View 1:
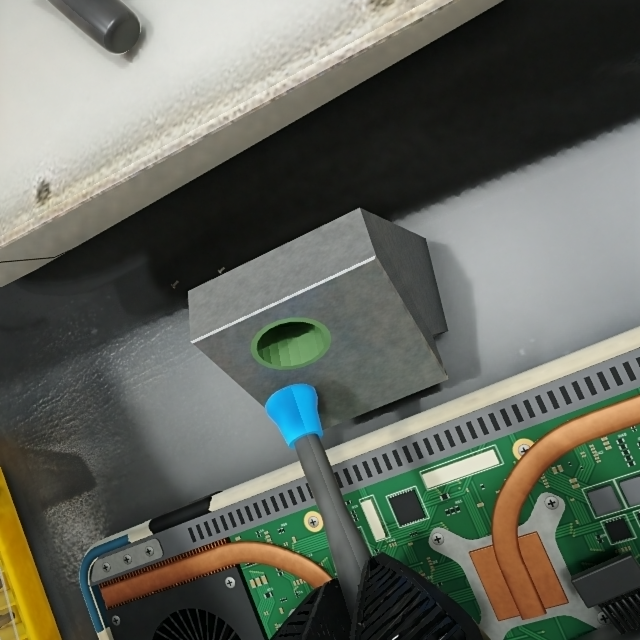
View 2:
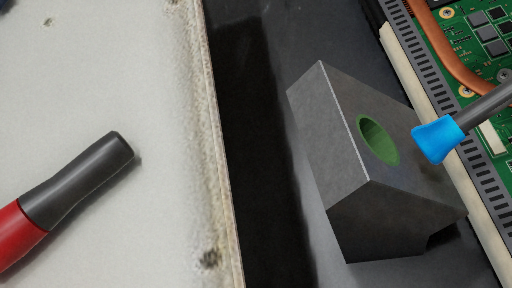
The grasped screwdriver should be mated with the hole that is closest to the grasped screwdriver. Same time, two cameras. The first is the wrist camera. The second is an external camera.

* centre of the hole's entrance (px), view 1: (291, 344)
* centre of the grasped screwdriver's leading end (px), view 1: (289, 395)
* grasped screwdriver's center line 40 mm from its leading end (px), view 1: (343, 537)
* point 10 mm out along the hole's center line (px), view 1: (296, 374)
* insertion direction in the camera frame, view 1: [-0.17, -0.74, 0.65]
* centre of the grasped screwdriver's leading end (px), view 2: (421, 148)
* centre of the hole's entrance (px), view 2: (378, 139)
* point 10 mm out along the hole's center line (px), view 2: (401, 122)
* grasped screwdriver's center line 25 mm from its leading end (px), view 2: (489, 104)
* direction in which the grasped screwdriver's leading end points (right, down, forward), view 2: [-0.75, 0.57, 0.33]
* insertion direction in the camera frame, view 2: [-0.62, 0.56, 0.55]
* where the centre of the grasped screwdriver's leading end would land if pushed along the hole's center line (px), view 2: (401, 162)
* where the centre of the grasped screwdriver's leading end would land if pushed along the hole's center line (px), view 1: (284, 371)

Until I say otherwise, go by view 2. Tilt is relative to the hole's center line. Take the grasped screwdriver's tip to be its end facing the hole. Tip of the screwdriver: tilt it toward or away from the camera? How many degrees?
Away, 14°

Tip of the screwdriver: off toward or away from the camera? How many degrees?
Toward, 14°

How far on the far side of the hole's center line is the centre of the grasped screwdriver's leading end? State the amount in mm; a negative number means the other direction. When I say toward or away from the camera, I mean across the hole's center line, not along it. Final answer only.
+4

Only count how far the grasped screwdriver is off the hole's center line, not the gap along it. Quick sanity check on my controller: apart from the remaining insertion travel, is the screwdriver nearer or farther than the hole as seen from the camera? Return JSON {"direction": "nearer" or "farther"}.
{"direction": "farther"}

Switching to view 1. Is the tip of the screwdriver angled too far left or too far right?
Too far left

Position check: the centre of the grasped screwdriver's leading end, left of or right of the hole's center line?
left
